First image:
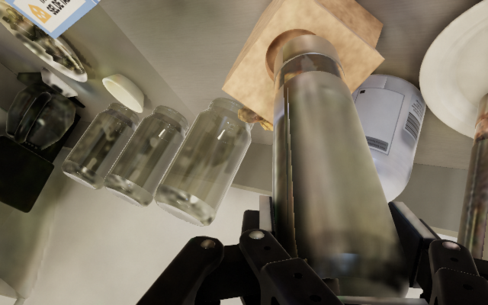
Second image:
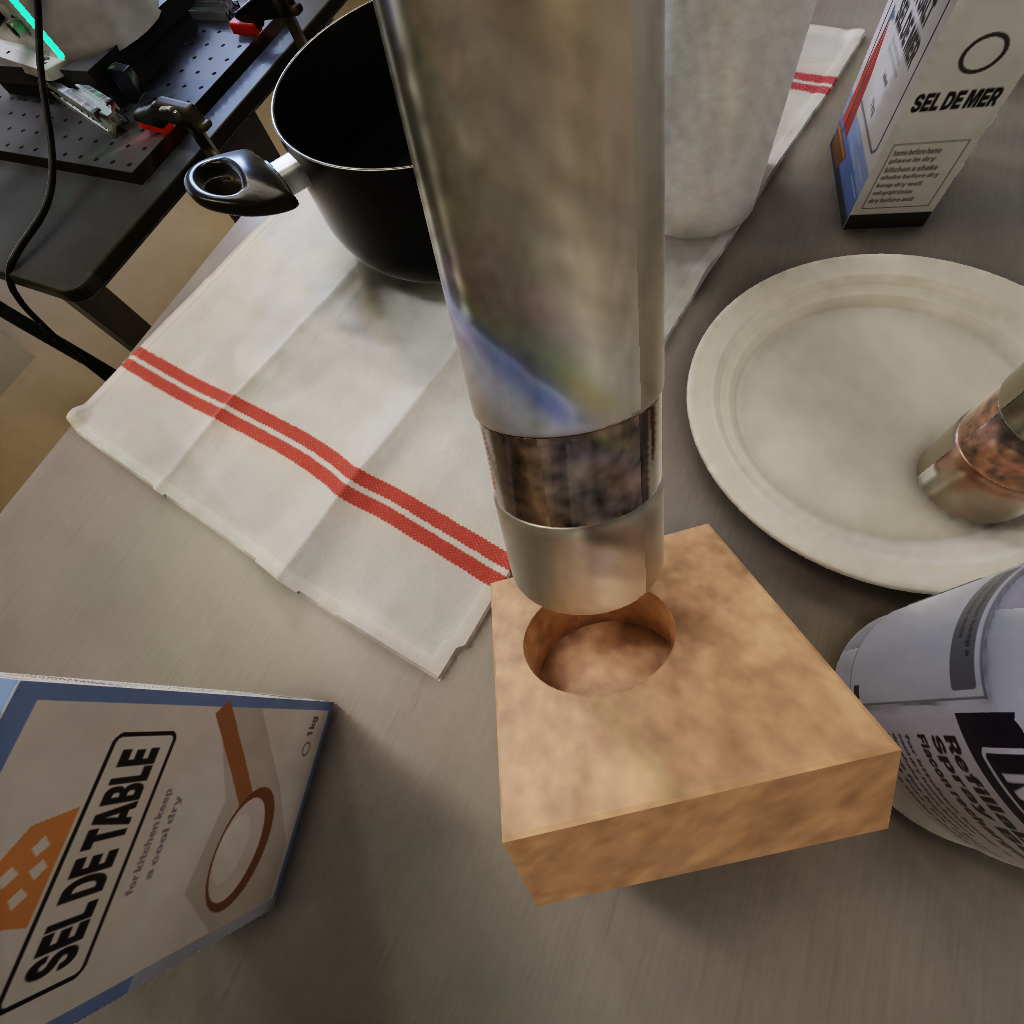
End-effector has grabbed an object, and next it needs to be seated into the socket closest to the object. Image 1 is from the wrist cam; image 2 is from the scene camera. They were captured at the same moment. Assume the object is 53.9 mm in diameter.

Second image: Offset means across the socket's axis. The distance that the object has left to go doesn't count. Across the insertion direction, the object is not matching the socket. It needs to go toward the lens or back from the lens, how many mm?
Toward the lens, 8 mm.
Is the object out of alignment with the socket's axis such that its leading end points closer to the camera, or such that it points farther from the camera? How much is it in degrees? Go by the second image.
6.1 degrees farther
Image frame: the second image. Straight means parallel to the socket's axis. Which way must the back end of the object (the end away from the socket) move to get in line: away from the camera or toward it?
Away from the camera
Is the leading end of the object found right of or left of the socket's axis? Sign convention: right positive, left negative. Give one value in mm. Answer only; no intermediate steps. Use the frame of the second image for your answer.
3
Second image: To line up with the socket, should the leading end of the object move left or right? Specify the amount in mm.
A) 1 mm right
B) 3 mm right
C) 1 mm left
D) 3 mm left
D
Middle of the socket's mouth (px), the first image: (296, 61)
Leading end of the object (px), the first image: (306, 65)
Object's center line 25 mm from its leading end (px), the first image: (308, 79)
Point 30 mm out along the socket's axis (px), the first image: (297, 71)
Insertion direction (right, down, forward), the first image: [0.09, -0.52, 0.85]
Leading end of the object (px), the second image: (585, 560)
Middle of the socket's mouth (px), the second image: (596, 631)
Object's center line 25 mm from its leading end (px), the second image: (578, 504)
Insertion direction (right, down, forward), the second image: [0.28, 0.84, 0.47]
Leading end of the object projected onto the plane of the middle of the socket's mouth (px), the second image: (600, 616)
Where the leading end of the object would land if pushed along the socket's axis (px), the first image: (304, 56)
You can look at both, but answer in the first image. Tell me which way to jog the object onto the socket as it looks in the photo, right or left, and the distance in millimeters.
Left, 8 millimeters
